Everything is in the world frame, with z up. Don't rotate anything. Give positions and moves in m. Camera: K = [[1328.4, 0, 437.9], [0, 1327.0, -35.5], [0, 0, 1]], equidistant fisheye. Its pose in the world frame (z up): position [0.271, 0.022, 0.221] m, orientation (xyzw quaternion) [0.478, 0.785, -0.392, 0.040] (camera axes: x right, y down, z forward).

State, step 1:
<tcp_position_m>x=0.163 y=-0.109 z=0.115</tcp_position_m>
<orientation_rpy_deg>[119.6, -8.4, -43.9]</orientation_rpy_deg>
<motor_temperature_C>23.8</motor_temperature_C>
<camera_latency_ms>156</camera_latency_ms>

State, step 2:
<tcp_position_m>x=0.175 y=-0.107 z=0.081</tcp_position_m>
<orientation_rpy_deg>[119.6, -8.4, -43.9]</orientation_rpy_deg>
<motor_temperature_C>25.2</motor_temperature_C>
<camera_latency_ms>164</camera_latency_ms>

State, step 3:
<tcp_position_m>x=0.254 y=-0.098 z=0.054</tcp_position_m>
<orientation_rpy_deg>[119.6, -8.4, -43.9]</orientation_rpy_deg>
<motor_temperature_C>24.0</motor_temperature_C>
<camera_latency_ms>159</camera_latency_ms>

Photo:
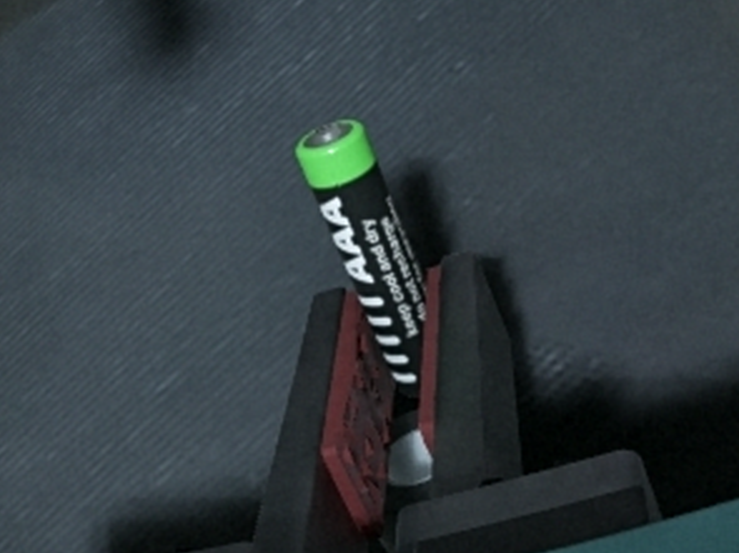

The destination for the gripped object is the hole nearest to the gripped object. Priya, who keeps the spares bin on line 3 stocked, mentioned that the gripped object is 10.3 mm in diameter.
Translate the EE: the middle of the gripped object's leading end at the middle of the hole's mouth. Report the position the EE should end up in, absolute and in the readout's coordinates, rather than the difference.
x=0.265 y=-0.100 z=0.042
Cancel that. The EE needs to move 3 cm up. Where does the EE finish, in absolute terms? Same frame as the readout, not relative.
x=0.254 y=-0.098 z=0.084
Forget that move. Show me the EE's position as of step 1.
x=0.163 y=-0.109 z=0.115
